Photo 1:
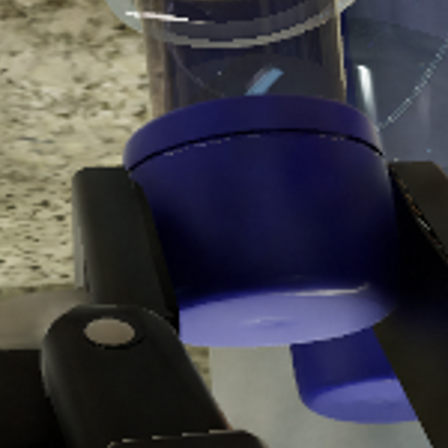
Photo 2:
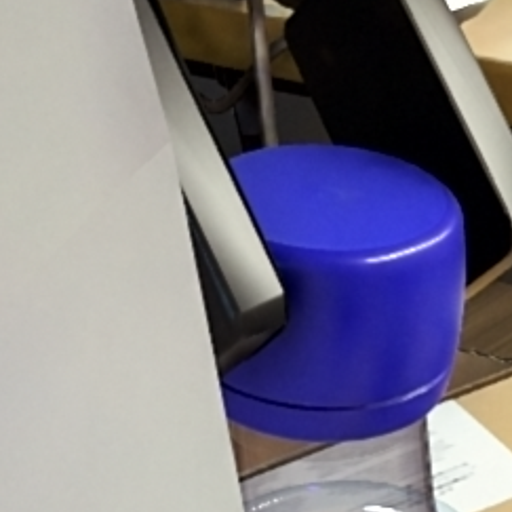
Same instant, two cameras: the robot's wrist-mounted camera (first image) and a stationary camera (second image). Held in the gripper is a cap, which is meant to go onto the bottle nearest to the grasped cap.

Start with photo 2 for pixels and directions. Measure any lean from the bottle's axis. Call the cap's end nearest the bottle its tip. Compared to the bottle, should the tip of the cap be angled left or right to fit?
Right.
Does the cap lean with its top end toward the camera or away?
toward
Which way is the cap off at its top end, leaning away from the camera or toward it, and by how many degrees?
Toward the camera, 4.5°
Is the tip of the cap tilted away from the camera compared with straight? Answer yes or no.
yes
